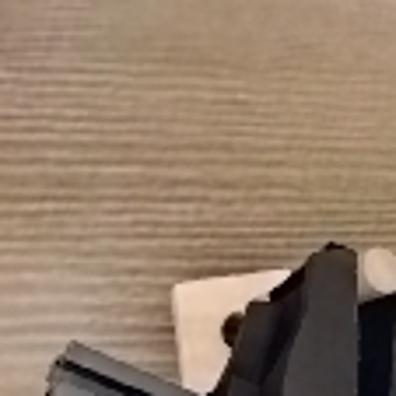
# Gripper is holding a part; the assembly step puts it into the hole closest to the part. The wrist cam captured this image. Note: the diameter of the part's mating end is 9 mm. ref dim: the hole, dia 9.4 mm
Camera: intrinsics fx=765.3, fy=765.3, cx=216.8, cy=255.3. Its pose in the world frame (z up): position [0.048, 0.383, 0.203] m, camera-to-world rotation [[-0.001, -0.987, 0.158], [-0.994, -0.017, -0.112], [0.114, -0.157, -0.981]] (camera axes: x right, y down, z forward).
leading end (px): (258, 315)
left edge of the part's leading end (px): (242, 314)

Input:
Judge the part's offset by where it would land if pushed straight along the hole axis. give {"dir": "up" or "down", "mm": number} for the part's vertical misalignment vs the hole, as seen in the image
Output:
{"dir": "up", "mm": 4}

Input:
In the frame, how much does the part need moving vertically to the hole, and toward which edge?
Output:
4 mm, toward the bottom edge

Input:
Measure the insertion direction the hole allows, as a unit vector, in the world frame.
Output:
[0.00, 0.00, -1.00]

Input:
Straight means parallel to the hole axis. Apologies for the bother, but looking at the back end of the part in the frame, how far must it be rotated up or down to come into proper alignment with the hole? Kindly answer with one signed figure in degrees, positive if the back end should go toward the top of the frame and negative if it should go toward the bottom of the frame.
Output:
-6°

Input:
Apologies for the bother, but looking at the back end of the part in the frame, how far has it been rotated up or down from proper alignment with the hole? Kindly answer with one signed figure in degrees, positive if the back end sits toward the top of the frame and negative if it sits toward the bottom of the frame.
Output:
+6°

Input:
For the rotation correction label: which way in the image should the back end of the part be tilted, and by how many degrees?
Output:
Left, 18°

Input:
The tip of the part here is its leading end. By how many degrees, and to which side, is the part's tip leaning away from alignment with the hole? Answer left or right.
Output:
18 degrees, left

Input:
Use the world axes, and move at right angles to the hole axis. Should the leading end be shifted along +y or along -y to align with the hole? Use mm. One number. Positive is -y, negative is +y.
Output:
-4
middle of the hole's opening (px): (241, 331)
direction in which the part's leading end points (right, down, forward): [-0.42, 0.25, 0.87]
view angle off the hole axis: 9°
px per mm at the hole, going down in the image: 4.1

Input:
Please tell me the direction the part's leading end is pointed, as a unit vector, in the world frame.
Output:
[-0.11, 0.32, -0.94]

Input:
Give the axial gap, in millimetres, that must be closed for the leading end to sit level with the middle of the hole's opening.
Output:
Can't tell exactly when looking along the axis: probably 0 to 8 mm. A look from the side would settle it.
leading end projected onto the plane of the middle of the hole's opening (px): (255, 317)
